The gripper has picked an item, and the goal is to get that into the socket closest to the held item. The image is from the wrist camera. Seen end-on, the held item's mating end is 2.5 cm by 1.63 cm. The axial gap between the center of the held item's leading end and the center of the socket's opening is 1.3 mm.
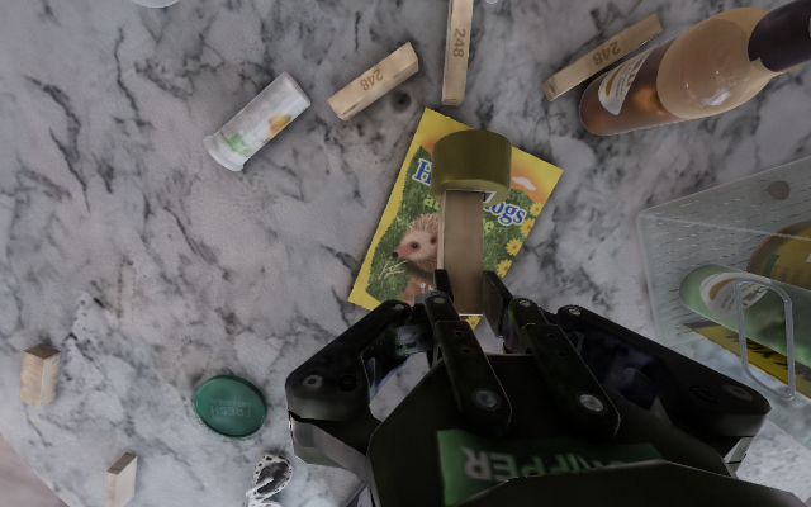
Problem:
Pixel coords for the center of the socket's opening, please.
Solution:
[468, 195]

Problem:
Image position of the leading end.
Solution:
[460, 196]

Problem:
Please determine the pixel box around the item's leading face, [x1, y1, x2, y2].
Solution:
[439, 188, 483, 202]

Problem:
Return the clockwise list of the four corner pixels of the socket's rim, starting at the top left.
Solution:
[450, 189], [492, 192], [485, 201], [447, 198]

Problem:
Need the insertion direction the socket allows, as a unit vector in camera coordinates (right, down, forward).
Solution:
[0.09, -0.98, 0.15]

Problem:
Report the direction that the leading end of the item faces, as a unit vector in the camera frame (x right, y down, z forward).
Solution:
[0.04, -0.97, 0.23]

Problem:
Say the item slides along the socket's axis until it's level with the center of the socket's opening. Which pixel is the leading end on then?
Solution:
[460, 194]

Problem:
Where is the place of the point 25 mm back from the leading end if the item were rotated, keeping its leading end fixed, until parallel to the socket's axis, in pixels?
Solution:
[458, 233]

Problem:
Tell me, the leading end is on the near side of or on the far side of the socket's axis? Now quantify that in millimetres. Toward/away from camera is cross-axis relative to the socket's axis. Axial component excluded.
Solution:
Unclear from this view: probably between 11.0 mm to the near side and 1.0 mm to the near side. A closer look or another angle would help.

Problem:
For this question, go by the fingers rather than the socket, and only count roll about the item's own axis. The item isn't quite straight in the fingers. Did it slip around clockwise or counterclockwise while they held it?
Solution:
It slipped around clockwise, 7.4 degrees.

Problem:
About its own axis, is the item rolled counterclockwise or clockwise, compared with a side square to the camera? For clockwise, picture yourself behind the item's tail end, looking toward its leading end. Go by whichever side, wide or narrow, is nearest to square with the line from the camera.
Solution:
Clockwise

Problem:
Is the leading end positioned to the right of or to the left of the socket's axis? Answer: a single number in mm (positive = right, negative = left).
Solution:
-5.0

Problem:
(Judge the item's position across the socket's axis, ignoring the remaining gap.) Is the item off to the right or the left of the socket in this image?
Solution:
The left

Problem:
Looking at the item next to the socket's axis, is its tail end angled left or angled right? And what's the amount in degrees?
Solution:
3.7 degrees right

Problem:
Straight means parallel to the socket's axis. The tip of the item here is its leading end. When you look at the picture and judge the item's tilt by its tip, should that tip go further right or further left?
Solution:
The tip should go further right.

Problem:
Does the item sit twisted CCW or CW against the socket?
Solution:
It sits twisted 8.3° CW.

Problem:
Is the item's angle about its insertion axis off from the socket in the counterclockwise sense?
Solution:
No.
